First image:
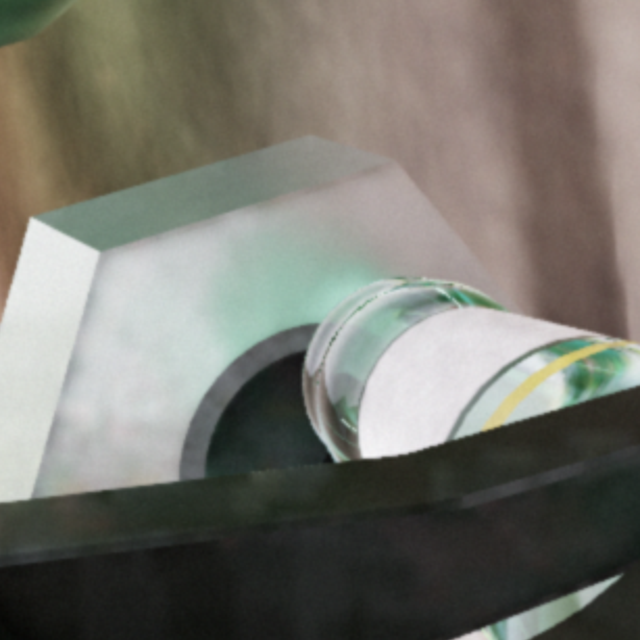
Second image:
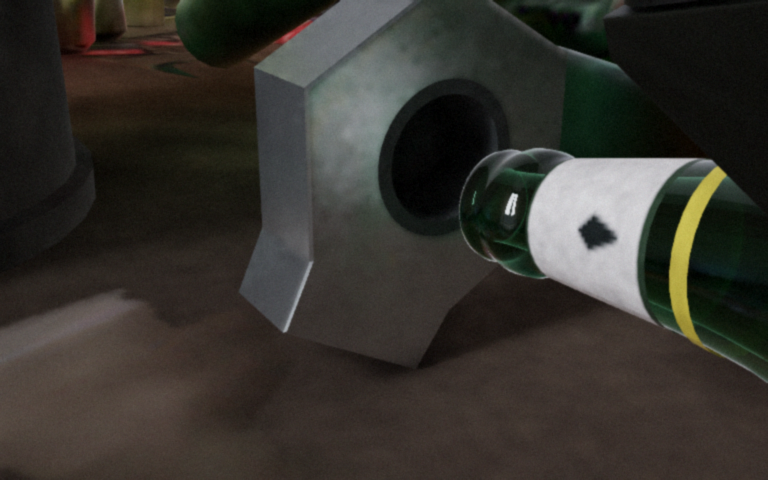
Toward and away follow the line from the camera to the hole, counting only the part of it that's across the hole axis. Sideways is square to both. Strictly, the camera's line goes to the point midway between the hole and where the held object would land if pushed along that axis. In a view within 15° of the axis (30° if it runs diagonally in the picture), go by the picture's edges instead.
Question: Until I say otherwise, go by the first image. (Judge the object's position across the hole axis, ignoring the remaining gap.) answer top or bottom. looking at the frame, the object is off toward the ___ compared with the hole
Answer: top
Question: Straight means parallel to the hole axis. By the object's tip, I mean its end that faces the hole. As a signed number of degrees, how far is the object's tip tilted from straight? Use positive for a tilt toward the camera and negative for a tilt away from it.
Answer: -8°
